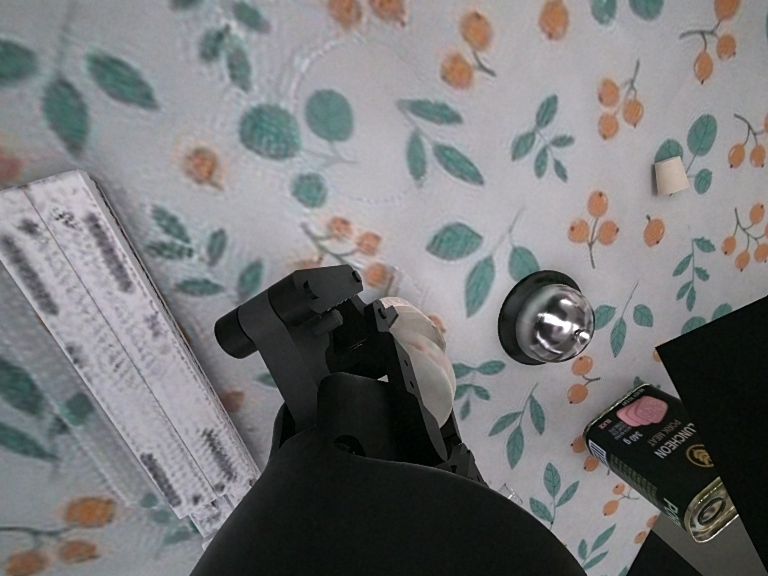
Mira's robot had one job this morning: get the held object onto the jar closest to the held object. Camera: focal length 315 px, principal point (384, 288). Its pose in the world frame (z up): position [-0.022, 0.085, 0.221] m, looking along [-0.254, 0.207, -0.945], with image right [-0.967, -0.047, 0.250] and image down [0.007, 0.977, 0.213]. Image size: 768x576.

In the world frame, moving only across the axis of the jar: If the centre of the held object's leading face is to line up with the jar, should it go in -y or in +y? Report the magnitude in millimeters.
+y, 2 mm

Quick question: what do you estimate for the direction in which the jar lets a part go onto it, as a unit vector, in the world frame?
[0.00, 0.00, -1.00]

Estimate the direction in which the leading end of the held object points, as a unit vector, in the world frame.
[-0.52, -0.14, -0.84]

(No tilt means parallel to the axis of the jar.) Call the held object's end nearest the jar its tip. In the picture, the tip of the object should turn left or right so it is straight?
left

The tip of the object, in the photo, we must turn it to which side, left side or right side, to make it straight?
left

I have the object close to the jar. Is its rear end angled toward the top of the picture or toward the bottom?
Bottom

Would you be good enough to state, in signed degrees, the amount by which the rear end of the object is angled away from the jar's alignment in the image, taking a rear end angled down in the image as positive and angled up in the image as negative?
+6.4°

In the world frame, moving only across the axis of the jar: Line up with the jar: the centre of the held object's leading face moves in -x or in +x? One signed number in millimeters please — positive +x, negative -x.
-16

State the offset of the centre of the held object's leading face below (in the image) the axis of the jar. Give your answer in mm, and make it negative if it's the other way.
-3

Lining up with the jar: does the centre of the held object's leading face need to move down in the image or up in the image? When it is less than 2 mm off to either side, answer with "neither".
down
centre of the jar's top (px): (409, 353)
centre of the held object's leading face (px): (400, 377)
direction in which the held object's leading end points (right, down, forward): [0.30, -0.32, 0.90]
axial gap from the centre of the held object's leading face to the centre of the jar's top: 32 mm
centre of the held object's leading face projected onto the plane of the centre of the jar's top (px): (384, 351)
